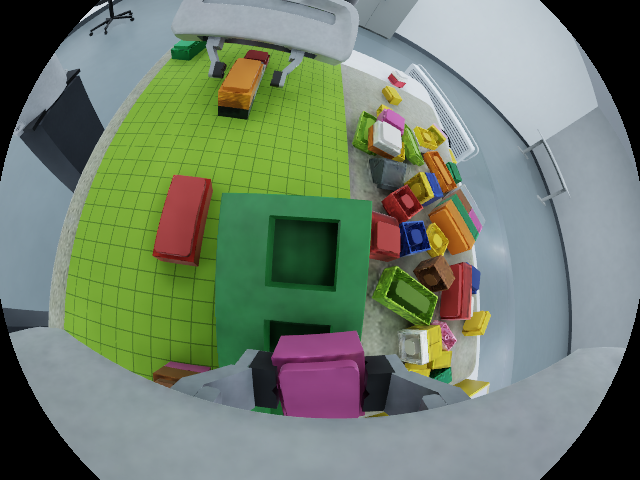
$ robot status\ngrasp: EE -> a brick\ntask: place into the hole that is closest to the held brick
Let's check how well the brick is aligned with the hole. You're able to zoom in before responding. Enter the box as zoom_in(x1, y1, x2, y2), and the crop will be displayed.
zoom_in(240, 280, 440, 480)
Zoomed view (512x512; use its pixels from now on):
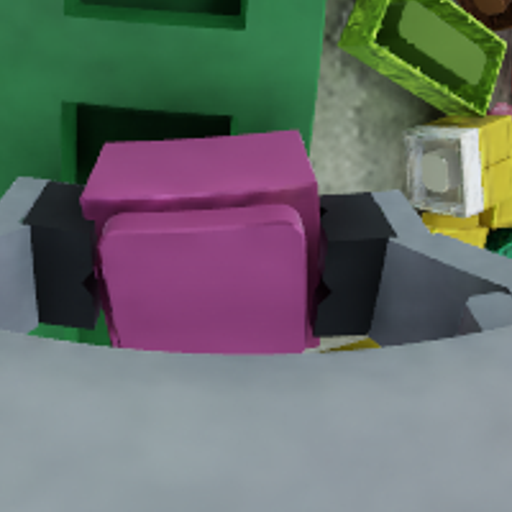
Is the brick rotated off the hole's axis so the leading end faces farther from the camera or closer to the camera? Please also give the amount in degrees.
Closer, 2°
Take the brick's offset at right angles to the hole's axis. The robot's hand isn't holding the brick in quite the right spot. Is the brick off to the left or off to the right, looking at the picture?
It's off to the right.
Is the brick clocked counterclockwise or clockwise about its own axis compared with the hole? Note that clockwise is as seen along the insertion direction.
Counterclockwise
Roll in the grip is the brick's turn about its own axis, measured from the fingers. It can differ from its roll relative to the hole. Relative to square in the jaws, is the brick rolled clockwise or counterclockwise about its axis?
Counterclockwise
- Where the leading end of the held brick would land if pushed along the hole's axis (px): (208, 190)
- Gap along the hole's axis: 11 mm
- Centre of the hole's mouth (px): (144, 187)
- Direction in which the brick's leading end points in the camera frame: [0.01, 0.00, 1.00]
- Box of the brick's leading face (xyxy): [104, 128, 303, 290]
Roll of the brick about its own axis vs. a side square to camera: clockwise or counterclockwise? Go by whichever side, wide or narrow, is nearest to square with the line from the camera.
Counterclockwise
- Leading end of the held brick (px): (208, 218)
